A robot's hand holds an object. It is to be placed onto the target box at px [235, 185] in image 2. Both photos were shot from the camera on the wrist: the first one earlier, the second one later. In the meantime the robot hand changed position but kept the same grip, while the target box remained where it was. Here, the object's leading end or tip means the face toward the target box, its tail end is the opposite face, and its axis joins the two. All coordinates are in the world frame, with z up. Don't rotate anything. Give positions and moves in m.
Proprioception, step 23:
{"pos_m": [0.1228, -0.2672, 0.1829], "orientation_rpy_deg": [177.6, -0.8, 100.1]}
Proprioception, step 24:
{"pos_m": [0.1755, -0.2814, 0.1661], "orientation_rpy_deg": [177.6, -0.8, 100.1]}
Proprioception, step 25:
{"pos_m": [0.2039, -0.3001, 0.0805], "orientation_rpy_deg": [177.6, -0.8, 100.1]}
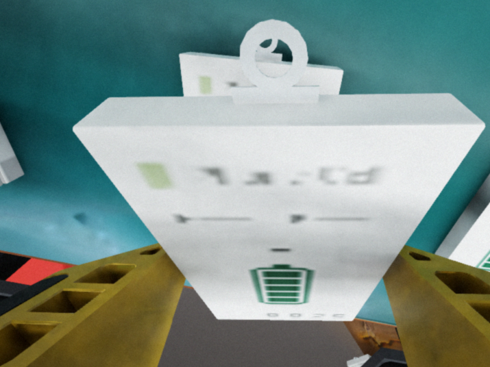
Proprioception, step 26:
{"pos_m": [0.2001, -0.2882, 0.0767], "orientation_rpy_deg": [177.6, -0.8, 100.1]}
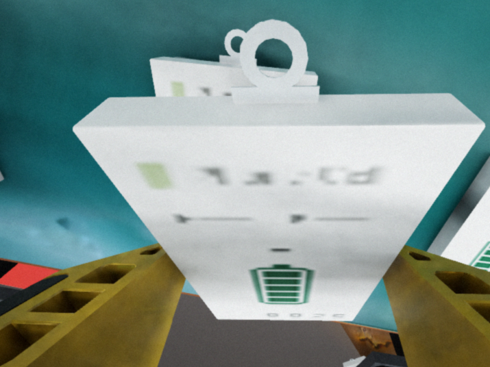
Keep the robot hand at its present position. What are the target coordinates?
[0.2001, -0.2882, 0.0767]

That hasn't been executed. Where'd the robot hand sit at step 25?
[0.2039, -0.3001, 0.0805]
